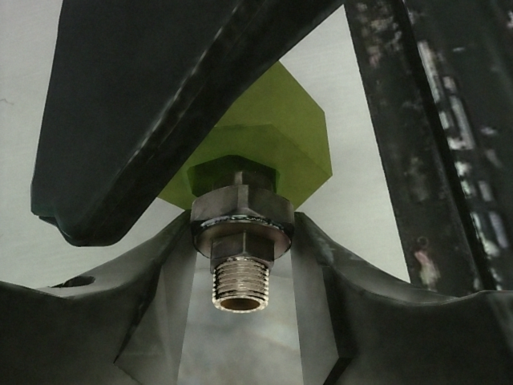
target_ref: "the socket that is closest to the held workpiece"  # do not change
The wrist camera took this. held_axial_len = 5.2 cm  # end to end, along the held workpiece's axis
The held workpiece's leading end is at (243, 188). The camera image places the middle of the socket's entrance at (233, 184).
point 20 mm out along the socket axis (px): (232, 223)
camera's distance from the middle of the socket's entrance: 15.5 cm
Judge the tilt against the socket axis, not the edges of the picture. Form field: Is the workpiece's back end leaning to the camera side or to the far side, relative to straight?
The back end leans 6° to the camera side.
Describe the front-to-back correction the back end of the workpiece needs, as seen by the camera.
Leaning away from the camera
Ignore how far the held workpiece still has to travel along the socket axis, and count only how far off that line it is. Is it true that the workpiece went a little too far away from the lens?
No
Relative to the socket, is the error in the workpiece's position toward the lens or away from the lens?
Toward the lens
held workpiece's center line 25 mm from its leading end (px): (242, 237)
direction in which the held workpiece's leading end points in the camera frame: [0.00, -0.80, 0.60]
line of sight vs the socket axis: 58 degrees
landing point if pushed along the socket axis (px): (244, 178)
